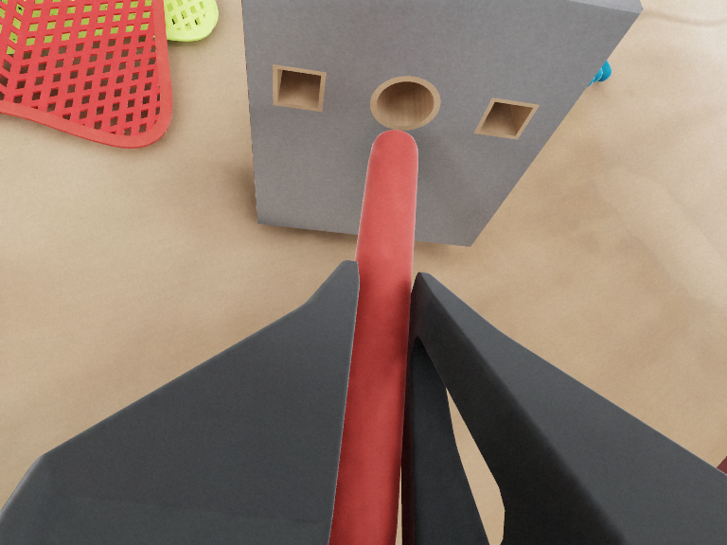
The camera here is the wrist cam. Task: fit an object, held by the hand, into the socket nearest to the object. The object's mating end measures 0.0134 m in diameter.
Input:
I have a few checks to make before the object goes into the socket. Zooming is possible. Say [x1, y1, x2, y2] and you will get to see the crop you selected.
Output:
[270, 30, 570, 330]
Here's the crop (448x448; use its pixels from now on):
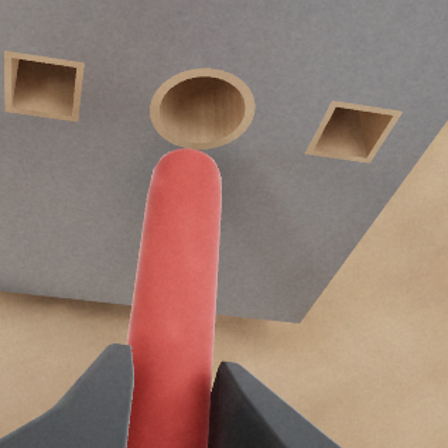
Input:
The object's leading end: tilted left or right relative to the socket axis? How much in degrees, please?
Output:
right, 4 degrees
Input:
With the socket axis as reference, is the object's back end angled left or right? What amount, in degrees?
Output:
left, 4 degrees
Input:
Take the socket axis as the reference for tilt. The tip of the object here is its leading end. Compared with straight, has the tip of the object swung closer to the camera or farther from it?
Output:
farther
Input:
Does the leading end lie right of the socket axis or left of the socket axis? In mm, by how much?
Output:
left, 3 mm
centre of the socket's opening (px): (202, 111)
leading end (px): (187, 170)
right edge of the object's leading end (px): (220, 171)
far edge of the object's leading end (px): (187, 193)
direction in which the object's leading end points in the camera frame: [0.10, -0.87, 0.47]
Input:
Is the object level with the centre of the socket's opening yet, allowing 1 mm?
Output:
no
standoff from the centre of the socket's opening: 15 mm
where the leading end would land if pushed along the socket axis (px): (186, 111)
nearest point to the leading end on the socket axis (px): (203, 170)
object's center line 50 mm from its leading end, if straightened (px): (188, 427)
